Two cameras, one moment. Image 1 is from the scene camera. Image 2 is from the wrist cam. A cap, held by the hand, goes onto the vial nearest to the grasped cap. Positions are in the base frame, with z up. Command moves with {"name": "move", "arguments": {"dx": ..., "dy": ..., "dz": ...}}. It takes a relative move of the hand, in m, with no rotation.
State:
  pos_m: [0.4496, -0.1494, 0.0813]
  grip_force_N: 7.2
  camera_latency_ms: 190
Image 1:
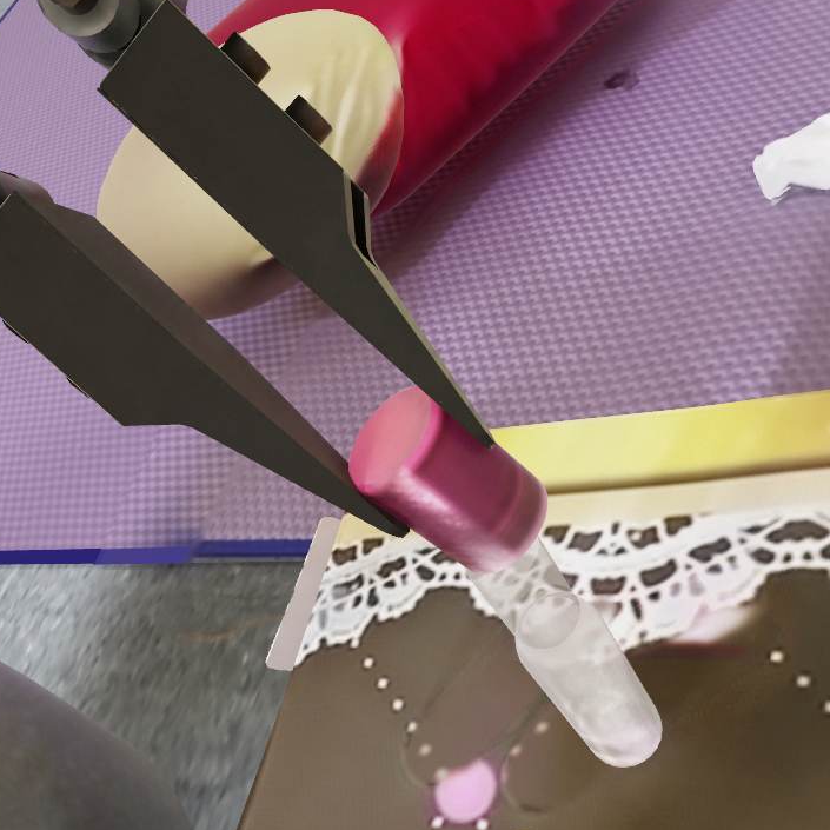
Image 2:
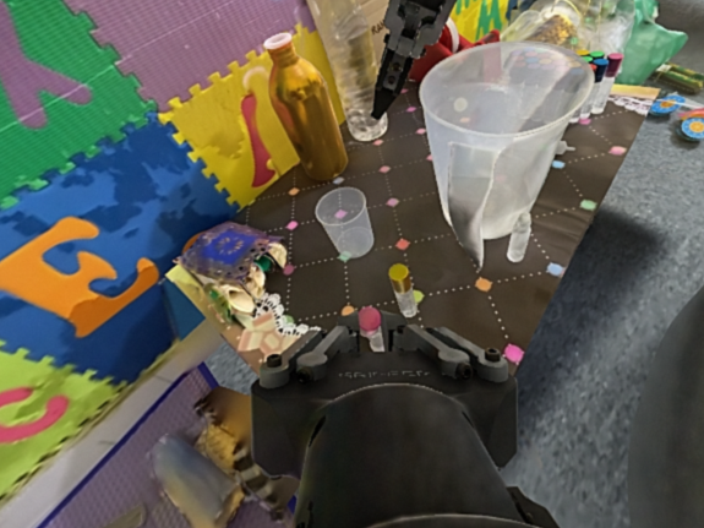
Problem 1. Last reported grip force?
7.2 N
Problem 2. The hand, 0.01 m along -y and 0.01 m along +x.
{"name": "move", "arguments": {"dx": 0.0100, "dy": -0.0100, "dz": 0.0000}}
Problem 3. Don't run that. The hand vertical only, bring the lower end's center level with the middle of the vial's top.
{"name": "move", "arguments": {"dx": 0.0000, "dy": 0.0000, "dz": -0.0063}}
